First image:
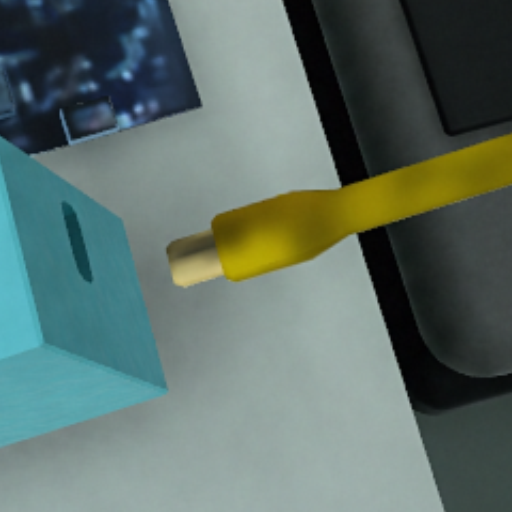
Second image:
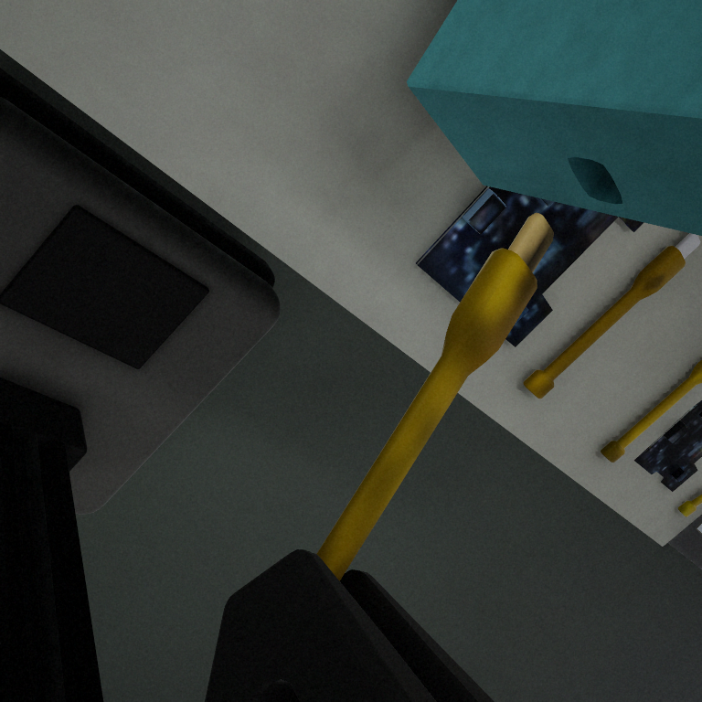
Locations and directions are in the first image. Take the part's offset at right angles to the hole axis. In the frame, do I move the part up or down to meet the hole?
up

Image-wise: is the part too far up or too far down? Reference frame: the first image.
Too far down

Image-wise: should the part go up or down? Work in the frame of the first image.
Up

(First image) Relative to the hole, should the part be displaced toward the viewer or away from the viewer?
Away from the viewer

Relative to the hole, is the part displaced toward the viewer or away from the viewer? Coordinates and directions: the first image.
Toward the viewer

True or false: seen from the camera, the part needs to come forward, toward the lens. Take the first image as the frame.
False
